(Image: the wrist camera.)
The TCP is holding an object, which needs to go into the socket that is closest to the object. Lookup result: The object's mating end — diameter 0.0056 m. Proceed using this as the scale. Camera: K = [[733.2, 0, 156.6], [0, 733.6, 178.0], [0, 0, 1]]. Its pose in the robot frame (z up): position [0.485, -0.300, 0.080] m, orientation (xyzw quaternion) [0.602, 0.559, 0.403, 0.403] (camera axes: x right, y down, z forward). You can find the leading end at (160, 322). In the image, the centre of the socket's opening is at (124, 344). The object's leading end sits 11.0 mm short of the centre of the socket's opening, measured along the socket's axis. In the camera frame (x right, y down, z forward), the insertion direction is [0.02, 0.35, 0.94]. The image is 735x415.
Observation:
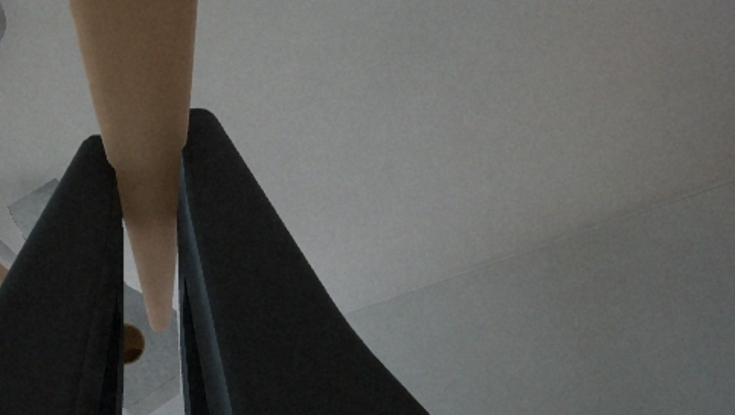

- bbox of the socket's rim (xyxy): [106, 325, 143, 362]
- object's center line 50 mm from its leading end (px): (156, 266)
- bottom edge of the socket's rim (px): (124, 363)
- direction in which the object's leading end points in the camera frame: [0.02, 0.35, 0.94]
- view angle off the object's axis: 10 degrees
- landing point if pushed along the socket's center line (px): (161, 330)

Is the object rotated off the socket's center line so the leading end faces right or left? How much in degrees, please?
0 degrees

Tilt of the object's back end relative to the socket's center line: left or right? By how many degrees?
0 degrees

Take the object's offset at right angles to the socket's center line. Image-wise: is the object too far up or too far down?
Too far up

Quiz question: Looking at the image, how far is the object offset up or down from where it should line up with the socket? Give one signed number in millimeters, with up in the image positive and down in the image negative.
+3.1 mm

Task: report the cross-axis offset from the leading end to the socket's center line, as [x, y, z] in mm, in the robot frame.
[-0.2, -8.3, 2.8]

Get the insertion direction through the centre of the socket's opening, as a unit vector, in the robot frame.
[1.00, -0.03, 0.00]

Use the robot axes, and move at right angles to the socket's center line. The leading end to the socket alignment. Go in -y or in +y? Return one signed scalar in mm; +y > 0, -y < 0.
-8.3

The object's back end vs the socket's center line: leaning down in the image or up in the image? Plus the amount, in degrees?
0 degrees

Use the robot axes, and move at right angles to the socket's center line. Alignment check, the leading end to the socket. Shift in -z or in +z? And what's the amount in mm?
+z, 2.8 mm
